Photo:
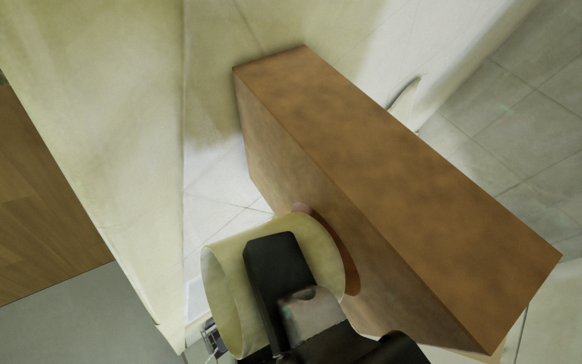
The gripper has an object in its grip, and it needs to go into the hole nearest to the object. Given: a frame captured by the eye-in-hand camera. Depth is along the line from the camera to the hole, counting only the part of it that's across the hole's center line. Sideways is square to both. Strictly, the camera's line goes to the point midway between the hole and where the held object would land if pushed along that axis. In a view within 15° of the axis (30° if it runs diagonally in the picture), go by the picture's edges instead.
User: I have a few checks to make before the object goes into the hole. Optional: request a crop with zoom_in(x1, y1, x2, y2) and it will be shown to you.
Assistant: zoom_in(120, 94, 390, 364)
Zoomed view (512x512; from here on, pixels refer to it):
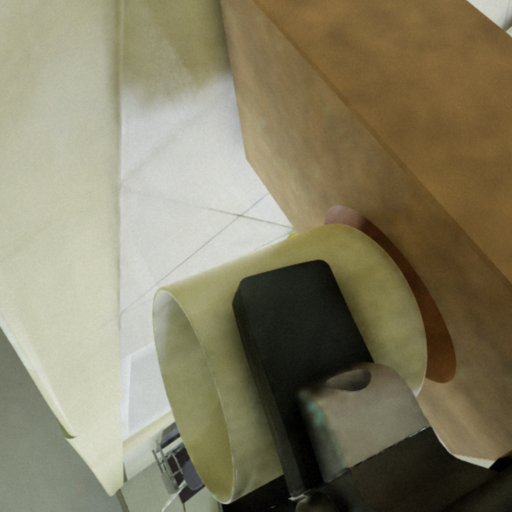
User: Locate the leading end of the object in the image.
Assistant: (353, 313)
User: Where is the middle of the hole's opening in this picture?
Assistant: (379, 292)
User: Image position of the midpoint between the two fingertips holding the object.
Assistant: (245, 318)
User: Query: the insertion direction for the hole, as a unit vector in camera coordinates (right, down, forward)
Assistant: [0.82, -0.46, 0.34]
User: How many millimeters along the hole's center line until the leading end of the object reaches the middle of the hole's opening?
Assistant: 11 mm
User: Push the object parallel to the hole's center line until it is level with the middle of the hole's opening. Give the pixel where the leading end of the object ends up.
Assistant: (381, 293)
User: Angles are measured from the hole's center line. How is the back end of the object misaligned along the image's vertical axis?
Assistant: Tilted up
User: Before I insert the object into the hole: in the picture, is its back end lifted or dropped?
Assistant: Lifted
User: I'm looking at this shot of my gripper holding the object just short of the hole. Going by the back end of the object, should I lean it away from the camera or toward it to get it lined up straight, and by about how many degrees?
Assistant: Away from the camera, 20°
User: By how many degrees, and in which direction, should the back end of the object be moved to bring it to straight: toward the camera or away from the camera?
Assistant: 20°, away from the camera
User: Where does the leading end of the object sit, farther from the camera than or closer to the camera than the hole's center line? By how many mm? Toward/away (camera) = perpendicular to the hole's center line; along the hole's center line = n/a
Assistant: 1 mm closer
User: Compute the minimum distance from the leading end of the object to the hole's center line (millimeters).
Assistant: 1
